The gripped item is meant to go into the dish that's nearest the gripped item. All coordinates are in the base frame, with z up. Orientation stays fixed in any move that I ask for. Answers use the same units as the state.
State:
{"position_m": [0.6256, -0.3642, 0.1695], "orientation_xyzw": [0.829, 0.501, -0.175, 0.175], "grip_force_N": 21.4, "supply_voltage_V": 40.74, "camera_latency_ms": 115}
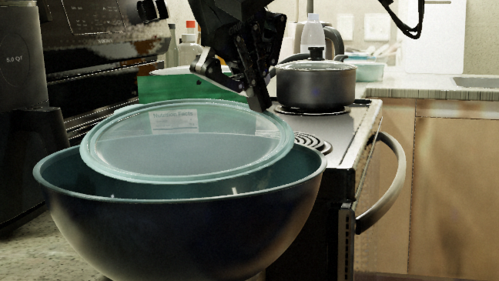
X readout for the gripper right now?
0.6256
